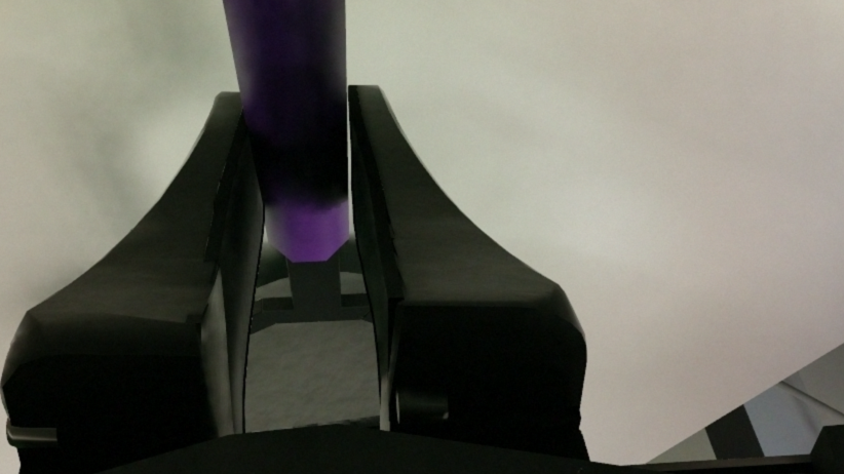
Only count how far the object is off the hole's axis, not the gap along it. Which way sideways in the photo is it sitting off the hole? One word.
left

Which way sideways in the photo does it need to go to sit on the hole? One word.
right

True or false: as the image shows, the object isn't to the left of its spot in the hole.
False

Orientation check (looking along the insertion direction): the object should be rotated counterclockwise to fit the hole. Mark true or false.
True

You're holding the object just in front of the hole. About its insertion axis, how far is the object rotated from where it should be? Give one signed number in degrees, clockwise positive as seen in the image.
+5°

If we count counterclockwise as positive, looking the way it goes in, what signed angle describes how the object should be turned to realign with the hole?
5°

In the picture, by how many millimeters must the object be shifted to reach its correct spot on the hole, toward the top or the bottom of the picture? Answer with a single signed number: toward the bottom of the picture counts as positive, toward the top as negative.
+13 mm

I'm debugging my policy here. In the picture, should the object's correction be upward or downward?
Downward
